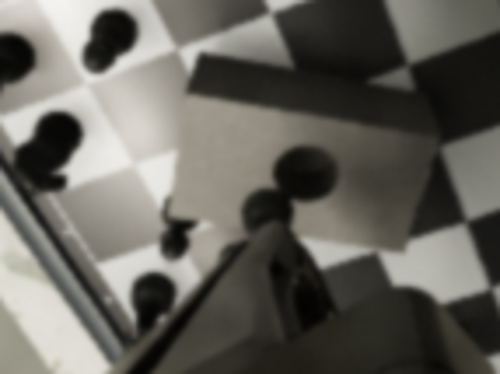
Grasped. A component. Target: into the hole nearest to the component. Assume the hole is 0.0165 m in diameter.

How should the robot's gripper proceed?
Move the component 8.9 mm right and 2.4 mm closer to the camera. Then guide it straight in.

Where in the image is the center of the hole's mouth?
[306, 174]

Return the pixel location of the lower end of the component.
[268, 209]

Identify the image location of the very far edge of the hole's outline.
[304, 202]

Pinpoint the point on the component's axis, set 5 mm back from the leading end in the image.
[267, 221]

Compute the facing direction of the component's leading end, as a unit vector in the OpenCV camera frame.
[-0.02, -0.43, 0.90]

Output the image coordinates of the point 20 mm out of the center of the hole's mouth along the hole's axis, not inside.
[306, 220]

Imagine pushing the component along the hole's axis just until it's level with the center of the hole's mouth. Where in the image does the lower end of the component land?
[270, 181]

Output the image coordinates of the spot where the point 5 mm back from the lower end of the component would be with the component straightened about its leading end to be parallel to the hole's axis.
[267, 221]
